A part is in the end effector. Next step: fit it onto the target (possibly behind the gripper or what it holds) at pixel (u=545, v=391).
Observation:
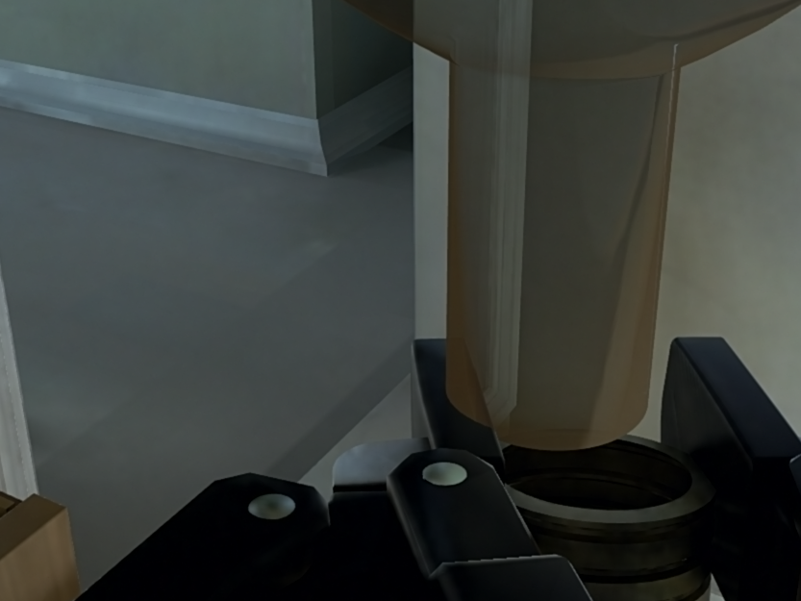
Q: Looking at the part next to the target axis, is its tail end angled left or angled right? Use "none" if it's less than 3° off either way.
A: none
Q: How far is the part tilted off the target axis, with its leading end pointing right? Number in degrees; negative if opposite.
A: -1
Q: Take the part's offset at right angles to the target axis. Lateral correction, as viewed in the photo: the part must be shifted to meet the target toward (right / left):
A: Left
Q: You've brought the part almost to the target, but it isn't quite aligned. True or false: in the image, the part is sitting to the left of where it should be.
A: False
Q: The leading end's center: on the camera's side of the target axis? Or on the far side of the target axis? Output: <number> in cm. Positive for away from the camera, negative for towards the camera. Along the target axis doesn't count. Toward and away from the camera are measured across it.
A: 0.0
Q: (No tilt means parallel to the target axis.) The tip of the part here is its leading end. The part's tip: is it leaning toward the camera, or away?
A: away
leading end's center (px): (590, 469)
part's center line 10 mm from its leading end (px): (587, 542)
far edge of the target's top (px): (550, 339)
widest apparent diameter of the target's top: 203 px
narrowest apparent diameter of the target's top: 110 px
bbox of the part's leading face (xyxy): [470, 427, 717, 521]
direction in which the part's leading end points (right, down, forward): [0.00, -0.98, -0.19]
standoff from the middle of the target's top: 1.1 cm
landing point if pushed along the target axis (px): (596, 397)
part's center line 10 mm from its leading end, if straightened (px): (586, 531)
